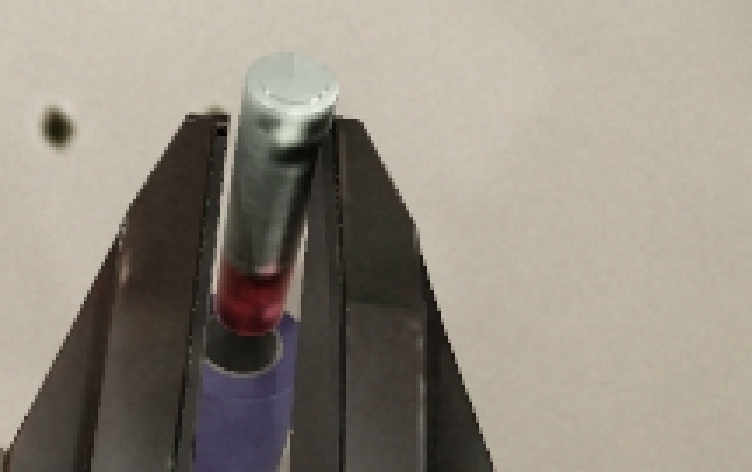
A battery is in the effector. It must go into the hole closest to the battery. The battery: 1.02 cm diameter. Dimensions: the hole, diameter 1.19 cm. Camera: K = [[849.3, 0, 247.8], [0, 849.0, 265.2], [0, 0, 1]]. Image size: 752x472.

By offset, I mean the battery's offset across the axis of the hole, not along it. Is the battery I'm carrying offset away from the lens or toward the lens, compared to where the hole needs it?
It's offset away from the lens.
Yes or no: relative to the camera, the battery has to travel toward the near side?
Yes
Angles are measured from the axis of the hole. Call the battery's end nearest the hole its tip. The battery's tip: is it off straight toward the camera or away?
Away, by 11°.
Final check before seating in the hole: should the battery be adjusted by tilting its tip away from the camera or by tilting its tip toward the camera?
It should be adjusted by tilting its tip 11° toward the camera.
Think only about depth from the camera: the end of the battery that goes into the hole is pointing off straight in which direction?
Away from the camera
